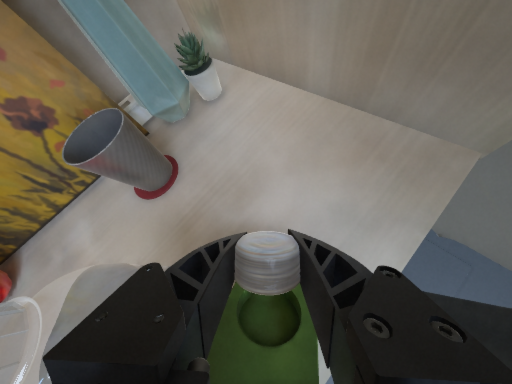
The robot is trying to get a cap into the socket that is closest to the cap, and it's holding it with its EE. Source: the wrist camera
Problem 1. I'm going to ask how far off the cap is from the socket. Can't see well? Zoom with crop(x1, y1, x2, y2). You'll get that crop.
crop(190, 224, 350, 384)
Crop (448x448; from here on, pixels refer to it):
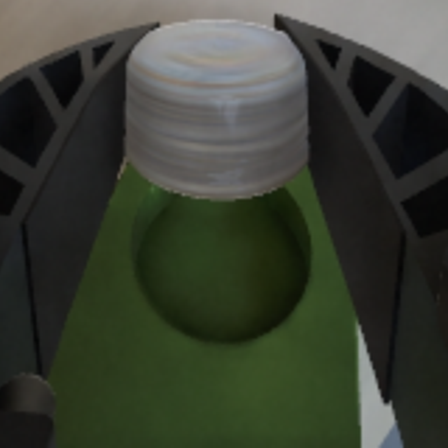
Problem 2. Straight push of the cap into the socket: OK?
No. Swing the cap's tail end 17° toward the viewer, pivoting on its leading end. Then slide it straight in.
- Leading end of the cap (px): (216, 137)
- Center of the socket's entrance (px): (219, 234)
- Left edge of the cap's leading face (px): (124, 135)
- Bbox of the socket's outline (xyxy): [130, 157, 312, 343]
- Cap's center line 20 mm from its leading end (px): (215, 49)
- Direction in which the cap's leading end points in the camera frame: [0.02, 1.00, 0.09]
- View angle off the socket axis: 33°
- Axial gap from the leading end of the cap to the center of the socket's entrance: 33.3 mm
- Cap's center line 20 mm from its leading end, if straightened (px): (215, 64)
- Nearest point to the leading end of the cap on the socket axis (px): (218, 134)
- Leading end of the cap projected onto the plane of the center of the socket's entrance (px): (218, 237)
